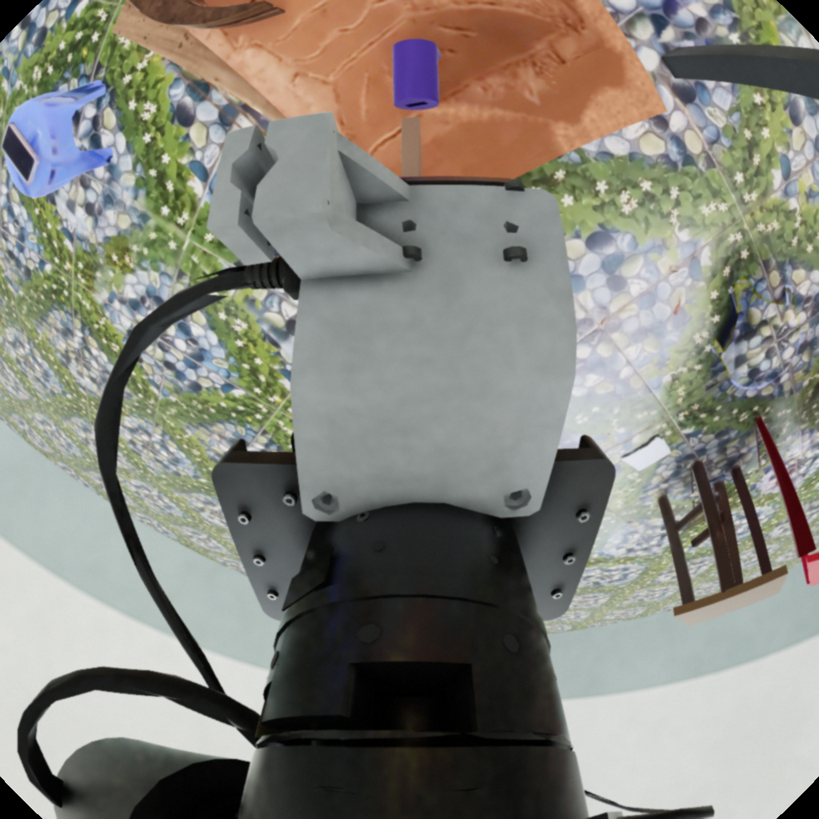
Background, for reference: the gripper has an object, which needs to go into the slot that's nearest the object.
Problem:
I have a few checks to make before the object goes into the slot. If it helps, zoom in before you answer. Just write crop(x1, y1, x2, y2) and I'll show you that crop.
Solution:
crop(360, 80, 470, 190)
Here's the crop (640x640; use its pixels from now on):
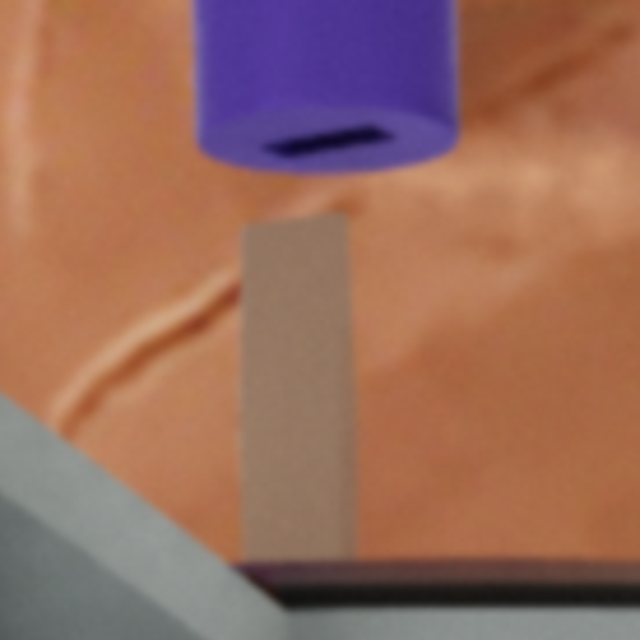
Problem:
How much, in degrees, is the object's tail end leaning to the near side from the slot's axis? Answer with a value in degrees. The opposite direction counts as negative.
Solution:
0.6
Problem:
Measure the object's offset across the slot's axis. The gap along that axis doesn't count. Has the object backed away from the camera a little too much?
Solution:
No
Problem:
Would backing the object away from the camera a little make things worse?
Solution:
No
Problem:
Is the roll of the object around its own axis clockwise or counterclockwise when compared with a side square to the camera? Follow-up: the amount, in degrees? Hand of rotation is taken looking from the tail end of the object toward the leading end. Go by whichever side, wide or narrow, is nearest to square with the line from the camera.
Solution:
28.6° counterclockwise
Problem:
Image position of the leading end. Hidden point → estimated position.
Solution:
(293, 219)
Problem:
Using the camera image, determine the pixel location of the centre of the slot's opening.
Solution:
(327, 142)
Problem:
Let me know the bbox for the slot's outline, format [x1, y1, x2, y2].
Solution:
[255, 125, 400, 158]
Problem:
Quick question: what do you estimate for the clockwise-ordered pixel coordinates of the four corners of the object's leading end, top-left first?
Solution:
(238, 226), (344, 210), (350, 213), (245, 228)
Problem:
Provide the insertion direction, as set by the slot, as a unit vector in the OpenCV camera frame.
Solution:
[-0.02, -0.87, -0.49]
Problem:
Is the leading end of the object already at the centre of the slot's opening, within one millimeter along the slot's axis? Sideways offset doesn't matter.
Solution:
No
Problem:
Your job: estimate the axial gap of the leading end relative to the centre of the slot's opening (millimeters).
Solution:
7
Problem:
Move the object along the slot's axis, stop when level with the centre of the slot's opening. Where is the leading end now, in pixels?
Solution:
(291, 127)
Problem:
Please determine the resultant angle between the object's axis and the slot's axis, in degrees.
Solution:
0.6
